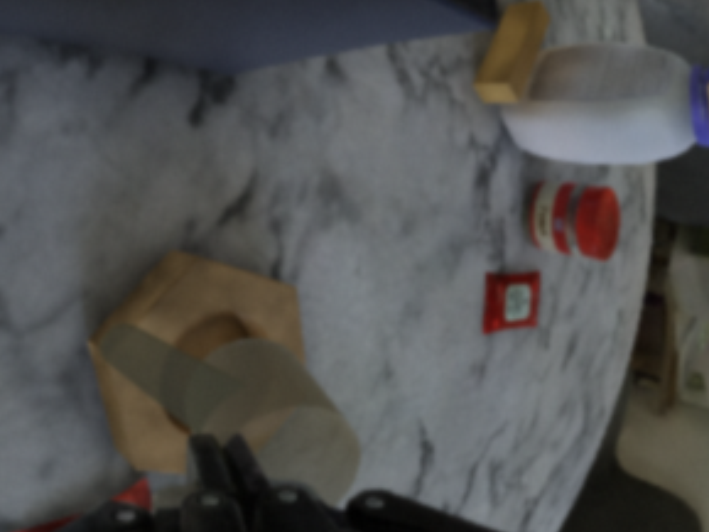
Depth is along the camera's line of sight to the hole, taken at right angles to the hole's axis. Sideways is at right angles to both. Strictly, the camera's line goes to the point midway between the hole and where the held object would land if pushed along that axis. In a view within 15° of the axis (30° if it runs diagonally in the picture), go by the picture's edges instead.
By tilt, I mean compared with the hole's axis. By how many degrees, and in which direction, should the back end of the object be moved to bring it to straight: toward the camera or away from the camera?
10°, away from the camera
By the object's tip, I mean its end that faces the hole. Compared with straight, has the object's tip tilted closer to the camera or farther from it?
Farther from the camera.
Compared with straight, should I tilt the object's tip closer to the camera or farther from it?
Closer to the camera.
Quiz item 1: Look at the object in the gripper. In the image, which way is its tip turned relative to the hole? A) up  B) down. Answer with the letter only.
A
